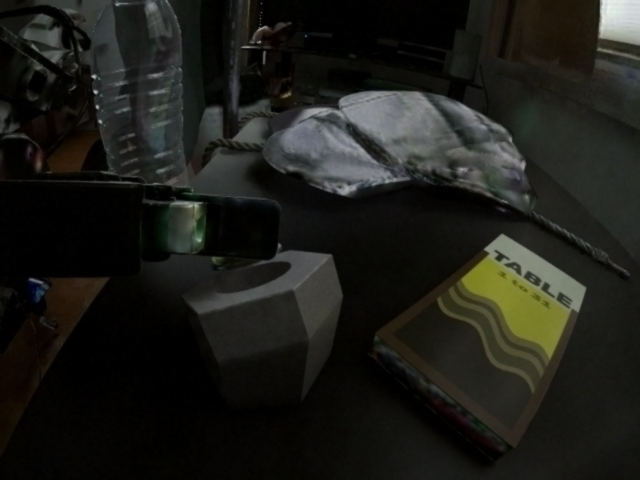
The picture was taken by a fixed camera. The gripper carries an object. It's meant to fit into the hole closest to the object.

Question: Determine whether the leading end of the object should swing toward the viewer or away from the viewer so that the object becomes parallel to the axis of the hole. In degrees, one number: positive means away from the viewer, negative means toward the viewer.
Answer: 0

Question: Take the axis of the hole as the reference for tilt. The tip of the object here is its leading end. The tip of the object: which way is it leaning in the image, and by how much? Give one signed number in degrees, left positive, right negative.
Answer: 2°

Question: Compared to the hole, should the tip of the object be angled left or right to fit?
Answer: Right.

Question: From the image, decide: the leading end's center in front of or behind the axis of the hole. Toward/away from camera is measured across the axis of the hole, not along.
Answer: behind
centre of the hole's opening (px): [252, 276]
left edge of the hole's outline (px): [214, 288]
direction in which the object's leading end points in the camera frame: [0.23, 0.95, 0.20]
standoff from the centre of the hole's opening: 7 mm
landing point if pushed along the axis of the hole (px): [252, 274]
